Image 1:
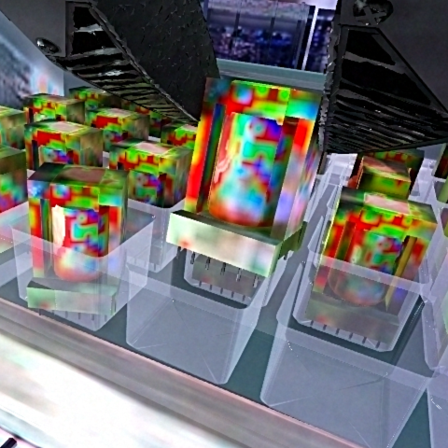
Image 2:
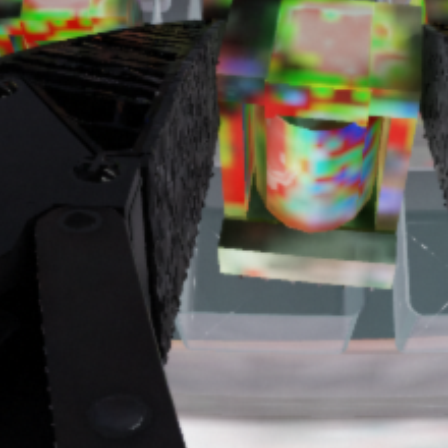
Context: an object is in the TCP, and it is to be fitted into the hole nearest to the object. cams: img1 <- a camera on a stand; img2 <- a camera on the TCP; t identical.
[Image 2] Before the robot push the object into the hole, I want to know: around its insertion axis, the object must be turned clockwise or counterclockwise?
Counterclockwise

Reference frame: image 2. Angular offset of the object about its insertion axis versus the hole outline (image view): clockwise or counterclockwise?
clockwise

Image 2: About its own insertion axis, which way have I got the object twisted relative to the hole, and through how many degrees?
Clockwise, through 6 degrees.

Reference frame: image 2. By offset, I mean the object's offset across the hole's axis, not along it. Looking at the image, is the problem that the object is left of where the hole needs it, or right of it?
It's right of it.

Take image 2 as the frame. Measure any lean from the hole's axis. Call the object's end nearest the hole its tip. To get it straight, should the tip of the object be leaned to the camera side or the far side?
Lean it 9° to the far side.

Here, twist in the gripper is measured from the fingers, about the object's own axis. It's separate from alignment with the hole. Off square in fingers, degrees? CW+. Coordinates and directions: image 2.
+6°

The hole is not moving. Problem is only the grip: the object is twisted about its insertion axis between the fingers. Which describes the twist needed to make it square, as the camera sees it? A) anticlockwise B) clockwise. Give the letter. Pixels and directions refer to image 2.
A

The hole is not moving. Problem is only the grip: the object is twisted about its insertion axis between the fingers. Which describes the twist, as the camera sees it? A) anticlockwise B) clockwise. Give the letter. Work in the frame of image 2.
B
